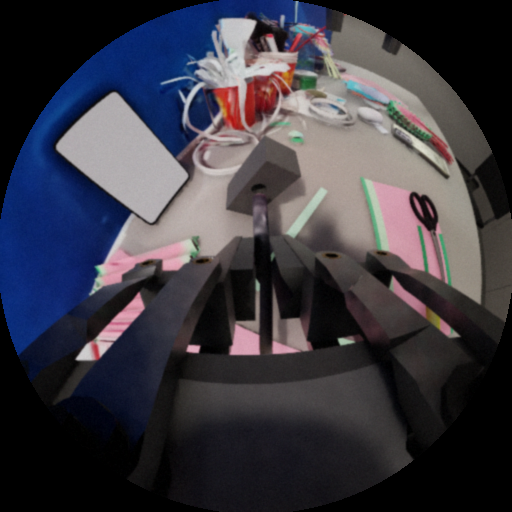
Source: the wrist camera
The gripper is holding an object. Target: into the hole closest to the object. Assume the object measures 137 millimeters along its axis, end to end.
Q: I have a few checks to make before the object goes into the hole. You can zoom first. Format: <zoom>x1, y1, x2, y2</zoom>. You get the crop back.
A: <zoom>220, 170, 320, 270</zoom>
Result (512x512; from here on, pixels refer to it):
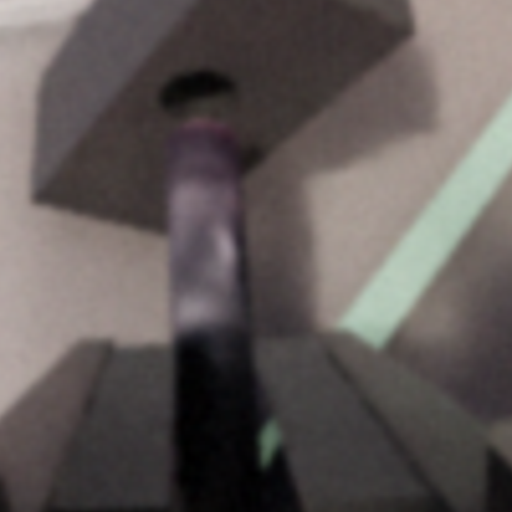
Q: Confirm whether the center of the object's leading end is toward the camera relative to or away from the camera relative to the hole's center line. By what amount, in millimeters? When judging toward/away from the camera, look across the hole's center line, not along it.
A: away, 0.2 mm
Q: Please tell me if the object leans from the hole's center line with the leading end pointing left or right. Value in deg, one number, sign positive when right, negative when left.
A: -1
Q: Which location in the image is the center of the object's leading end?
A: (202, 135)
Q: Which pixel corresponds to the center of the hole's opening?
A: (200, 97)
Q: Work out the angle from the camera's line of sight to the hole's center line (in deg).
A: 52°
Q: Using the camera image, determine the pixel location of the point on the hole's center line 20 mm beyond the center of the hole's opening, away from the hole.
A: (204, 206)
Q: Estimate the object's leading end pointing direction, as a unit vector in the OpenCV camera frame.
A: [-0.03, -0.95, 0.31]
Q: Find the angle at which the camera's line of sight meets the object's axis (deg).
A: 53°
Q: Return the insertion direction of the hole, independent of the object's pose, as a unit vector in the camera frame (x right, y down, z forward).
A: [-0.02, -0.96, 0.29]
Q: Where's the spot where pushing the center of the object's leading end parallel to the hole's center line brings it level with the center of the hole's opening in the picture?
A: (200, 98)
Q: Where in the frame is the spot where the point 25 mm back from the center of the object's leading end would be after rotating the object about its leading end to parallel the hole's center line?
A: (206, 281)
